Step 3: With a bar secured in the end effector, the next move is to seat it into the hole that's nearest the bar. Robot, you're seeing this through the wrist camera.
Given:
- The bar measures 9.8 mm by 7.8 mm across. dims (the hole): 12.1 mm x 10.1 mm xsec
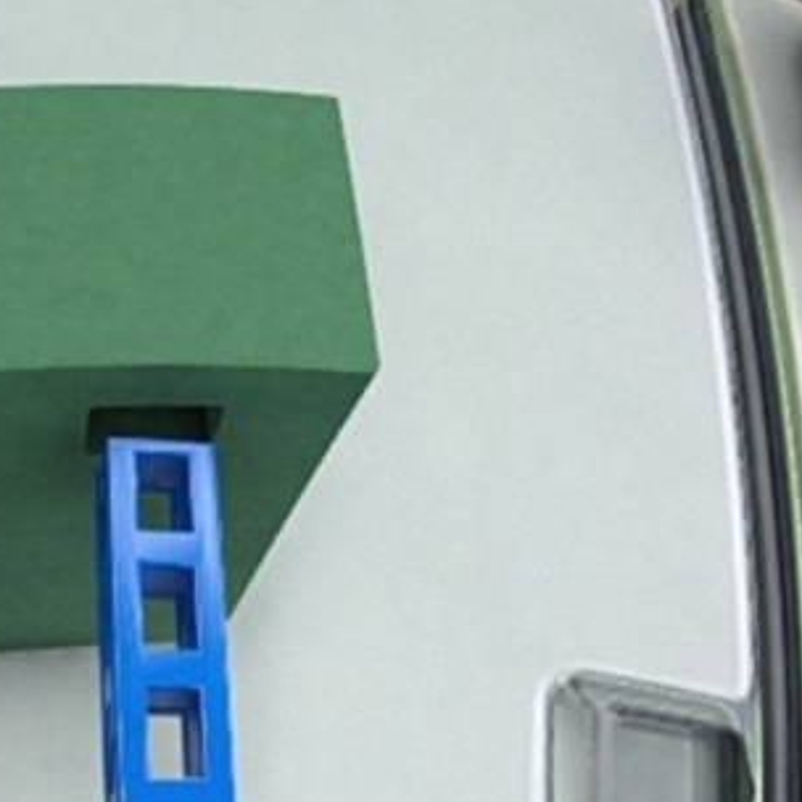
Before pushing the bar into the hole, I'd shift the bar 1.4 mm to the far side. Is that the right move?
No. Tilt the bar's tail end 5° to the far side, pivoting on its leading end. Turn it 4° counterclockwise, as seen from its tail end. Then make that move, and slide it straight in.
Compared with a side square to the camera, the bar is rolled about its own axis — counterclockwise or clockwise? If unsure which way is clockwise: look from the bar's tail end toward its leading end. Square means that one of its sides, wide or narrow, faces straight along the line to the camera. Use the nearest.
clockwise
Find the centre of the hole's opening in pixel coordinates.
(151, 430)
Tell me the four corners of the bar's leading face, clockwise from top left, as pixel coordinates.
(105, 434), (216, 441), (197, 481), (92, 477)
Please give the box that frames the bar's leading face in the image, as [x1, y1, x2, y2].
[92, 434, 216, 481]
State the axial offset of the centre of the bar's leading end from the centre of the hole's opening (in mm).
3.9
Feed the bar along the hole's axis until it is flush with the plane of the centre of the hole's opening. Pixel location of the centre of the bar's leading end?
(150, 424)
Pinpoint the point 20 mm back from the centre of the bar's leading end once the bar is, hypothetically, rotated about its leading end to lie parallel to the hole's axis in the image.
(168, 655)
